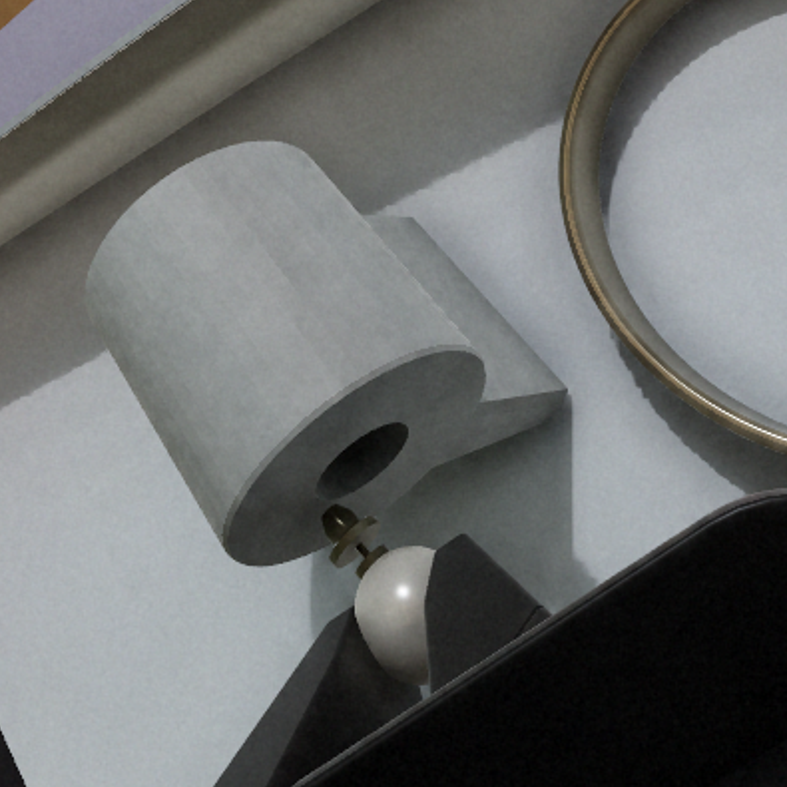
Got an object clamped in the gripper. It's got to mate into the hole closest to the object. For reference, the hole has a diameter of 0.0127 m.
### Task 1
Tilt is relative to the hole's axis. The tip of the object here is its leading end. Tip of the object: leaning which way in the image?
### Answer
Left
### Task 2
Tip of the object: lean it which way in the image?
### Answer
Right
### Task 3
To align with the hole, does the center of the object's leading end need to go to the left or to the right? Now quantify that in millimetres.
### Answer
6 mm right
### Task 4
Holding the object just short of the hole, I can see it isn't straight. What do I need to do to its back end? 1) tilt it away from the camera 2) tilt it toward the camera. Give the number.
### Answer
2
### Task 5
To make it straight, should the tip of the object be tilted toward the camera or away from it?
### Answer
The tip should be tilted 3.6° away from the camera.
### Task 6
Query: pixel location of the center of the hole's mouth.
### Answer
(362, 461)
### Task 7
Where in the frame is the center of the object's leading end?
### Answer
(328, 510)
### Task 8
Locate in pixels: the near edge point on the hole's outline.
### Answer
(351, 443)
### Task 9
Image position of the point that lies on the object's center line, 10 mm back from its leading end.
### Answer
(390, 582)
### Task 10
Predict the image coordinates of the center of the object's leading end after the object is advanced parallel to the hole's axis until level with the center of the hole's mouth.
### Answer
(321, 500)
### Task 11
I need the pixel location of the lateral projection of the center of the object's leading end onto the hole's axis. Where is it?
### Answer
(369, 471)
